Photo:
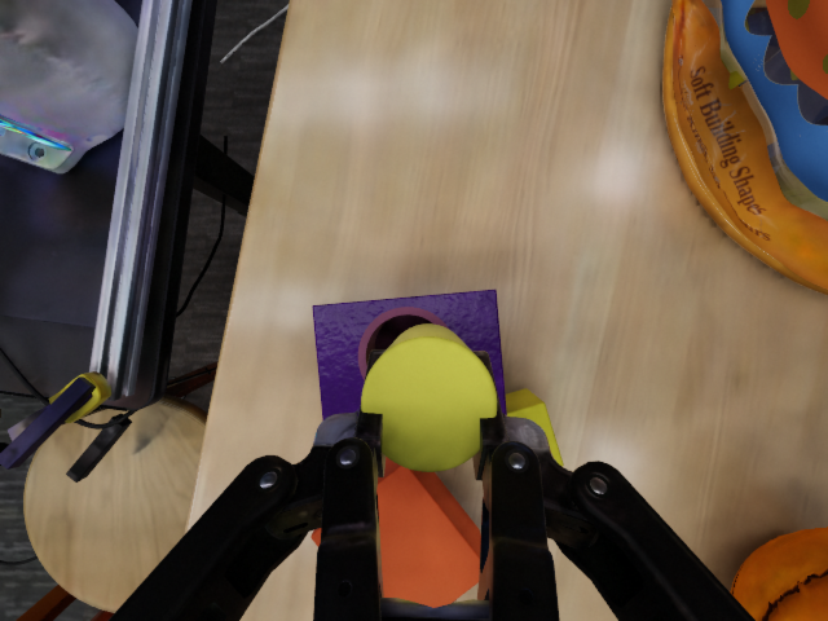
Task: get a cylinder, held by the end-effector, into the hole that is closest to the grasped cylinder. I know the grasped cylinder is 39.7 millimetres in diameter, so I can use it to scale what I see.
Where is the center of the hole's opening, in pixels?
[407, 356]

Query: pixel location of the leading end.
[428, 364]

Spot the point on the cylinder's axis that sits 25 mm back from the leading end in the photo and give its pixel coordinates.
[428, 373]

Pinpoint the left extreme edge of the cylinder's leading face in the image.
[387, 364]

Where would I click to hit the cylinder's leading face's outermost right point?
[469, 364]

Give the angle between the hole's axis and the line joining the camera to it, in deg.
8

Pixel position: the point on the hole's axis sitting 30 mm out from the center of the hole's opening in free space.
[405, 366]

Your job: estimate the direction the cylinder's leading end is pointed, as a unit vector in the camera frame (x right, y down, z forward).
[0.03, -0.01, 1.00]

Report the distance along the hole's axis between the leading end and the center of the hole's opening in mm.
Unclear from nearly end-on: roughly 0 to 4 mm. A look from the side would settle it.

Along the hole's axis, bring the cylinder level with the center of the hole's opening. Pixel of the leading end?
[428, 364]

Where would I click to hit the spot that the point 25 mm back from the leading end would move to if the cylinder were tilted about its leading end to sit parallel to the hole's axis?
[429, 373]

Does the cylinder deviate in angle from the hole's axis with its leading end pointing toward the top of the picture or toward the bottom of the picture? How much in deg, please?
0°

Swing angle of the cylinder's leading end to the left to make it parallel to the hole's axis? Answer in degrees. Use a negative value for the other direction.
+1

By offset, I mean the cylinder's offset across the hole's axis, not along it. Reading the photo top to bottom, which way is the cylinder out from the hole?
Toward the bottom

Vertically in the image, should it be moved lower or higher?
Higher
